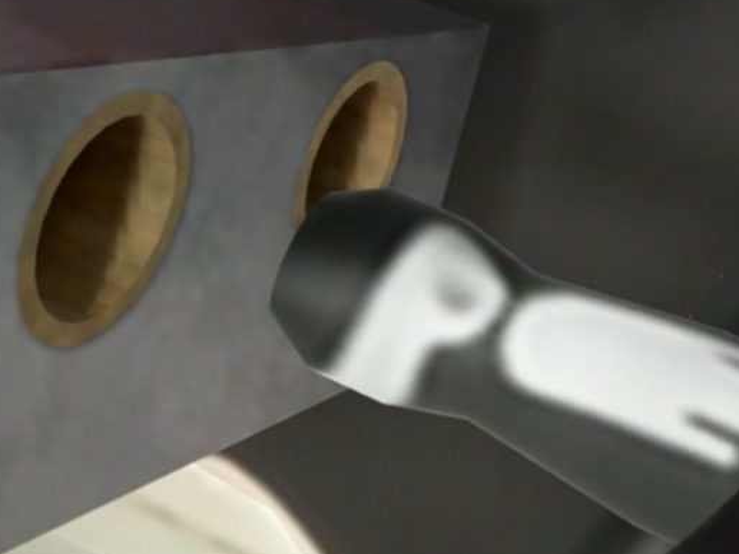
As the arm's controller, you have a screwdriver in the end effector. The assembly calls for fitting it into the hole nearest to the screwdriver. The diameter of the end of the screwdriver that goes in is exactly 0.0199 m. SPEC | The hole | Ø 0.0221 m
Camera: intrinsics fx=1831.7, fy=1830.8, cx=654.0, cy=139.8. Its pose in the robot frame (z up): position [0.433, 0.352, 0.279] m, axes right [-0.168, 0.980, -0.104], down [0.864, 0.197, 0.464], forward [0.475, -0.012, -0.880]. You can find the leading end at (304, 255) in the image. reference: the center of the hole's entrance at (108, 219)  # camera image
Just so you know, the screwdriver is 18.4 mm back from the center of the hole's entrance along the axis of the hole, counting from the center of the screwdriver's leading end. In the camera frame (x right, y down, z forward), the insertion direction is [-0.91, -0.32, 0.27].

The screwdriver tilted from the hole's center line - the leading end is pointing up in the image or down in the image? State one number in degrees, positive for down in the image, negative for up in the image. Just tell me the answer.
-3
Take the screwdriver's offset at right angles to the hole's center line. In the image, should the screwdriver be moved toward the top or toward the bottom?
Bottom
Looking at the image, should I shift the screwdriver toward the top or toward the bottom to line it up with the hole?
Shift it toward the bottom of the image.
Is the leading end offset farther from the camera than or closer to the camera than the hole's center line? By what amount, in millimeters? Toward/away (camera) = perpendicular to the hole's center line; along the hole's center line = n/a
6.0 mm farther
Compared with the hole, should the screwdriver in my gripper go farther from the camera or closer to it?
It should go closer to the camera.
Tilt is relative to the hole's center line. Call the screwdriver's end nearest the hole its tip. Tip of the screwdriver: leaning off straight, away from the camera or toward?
Toward
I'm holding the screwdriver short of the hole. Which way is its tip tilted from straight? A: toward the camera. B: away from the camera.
A
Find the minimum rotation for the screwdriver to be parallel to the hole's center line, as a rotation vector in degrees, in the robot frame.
[6, -2, 8]
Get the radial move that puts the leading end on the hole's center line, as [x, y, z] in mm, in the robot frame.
[-0.6, -2.1, 6.8]
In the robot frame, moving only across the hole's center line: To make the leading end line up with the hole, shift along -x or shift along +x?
-x
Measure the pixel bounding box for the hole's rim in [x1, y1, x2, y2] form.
[34, 114, 175, 323]
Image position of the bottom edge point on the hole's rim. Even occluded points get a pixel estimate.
(62, 323)
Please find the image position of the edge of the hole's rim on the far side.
(159, 238)
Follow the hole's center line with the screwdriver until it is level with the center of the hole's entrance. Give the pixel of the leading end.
(151, 195)
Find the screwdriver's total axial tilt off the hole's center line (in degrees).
10
